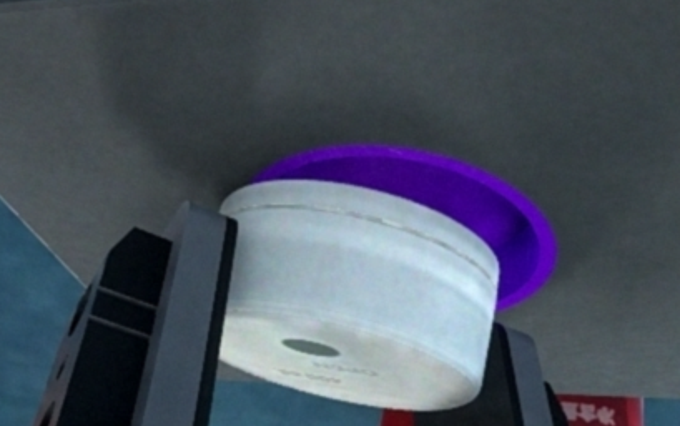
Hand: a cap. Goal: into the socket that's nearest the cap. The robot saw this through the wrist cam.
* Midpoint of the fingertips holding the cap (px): [333, 339]

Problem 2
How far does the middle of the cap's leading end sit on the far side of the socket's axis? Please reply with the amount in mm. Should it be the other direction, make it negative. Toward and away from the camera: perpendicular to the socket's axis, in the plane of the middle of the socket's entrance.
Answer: -4.1

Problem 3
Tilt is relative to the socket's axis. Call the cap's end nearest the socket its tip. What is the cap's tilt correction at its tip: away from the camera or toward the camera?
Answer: The tip needs 10° away from the camera.

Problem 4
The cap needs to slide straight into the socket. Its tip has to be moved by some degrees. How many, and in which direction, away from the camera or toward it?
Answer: 10 degrees, away from the camera.
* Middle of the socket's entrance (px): [394, 243]
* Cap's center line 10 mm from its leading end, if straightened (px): [346, 308]
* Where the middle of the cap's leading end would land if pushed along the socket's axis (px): [362, 223]
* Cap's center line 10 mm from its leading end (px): [342, 312]
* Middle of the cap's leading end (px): [358, 245]
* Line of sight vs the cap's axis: 69°

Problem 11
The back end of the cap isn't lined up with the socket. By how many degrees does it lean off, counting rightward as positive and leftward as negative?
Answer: -3°
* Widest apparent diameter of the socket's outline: 288 px
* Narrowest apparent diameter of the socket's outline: 152 px
